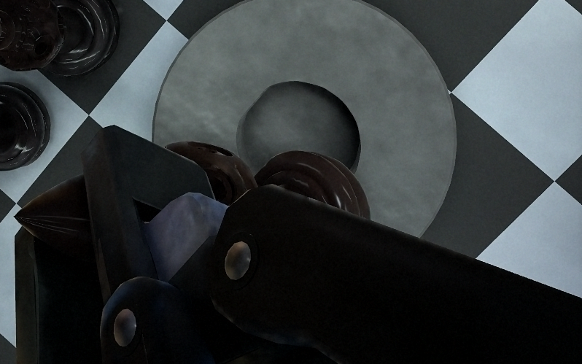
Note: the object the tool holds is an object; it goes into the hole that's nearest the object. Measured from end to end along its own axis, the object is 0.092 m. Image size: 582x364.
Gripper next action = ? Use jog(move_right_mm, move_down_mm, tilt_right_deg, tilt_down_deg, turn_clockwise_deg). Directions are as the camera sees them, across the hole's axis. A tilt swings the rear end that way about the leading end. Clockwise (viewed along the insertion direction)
jog(-4.9, -16.0, 27, 11, 0)

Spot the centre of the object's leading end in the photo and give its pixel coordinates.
(314, 217)

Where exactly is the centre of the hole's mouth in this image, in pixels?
(298, 142)

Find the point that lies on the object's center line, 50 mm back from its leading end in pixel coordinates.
(188, 216)

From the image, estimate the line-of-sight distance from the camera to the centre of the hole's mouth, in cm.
19.8 cm

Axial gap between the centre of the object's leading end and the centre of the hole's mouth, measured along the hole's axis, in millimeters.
Unclear from nearly end-on: probably 8 to 29 mm. A look from the side would settle it.

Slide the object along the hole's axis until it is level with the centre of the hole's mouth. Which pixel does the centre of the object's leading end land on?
(316, 203)
